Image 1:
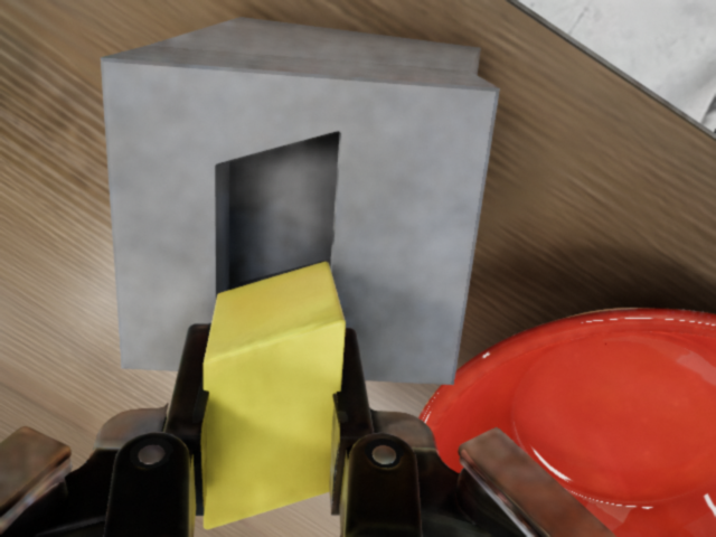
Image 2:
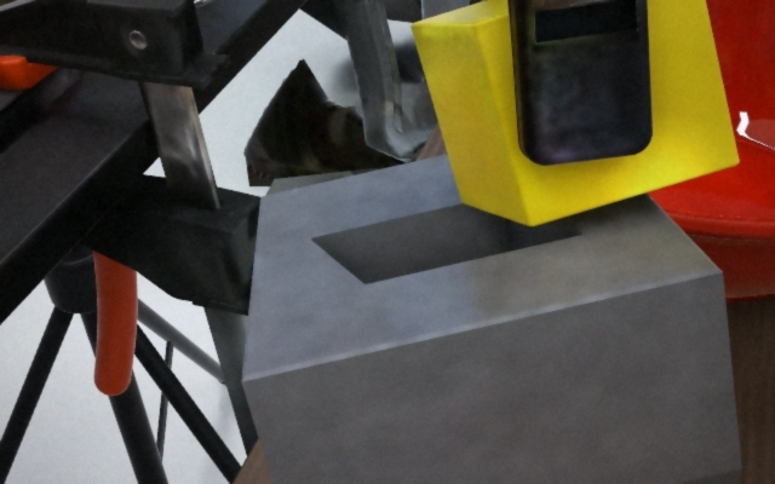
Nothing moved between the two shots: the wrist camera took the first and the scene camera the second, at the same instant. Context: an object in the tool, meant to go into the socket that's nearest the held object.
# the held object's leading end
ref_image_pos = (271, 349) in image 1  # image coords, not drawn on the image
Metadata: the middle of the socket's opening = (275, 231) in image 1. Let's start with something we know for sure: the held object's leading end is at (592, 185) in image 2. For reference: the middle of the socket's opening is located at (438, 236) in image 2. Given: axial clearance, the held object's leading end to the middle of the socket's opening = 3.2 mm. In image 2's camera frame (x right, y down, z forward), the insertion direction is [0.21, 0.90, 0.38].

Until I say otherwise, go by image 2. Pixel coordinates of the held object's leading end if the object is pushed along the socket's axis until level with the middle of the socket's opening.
(594, 200)
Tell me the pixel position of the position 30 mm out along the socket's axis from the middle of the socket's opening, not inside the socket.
(406, 86)
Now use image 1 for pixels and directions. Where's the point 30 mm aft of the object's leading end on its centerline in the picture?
(269, 411)
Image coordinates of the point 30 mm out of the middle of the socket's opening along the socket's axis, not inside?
(262, 280)
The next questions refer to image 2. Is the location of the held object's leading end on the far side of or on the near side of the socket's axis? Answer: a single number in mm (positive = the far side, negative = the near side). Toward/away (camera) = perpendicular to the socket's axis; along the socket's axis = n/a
4.1
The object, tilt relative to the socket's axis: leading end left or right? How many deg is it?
Right, 5°
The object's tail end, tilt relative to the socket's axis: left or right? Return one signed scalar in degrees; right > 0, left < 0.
-5
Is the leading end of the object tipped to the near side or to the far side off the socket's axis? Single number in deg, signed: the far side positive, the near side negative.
-4
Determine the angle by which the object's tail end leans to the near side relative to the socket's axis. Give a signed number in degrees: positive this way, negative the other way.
-4
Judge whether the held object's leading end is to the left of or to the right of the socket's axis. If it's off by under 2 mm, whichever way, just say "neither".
Right
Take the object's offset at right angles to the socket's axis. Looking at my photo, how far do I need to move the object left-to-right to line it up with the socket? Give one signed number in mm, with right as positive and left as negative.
-30.5 mm
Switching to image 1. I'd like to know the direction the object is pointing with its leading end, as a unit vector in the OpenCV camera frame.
[-0.11, -0.32, 0.94]
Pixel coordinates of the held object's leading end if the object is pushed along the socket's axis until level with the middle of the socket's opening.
(272, 343)
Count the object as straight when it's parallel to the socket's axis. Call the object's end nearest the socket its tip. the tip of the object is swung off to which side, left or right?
left
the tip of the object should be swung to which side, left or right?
right
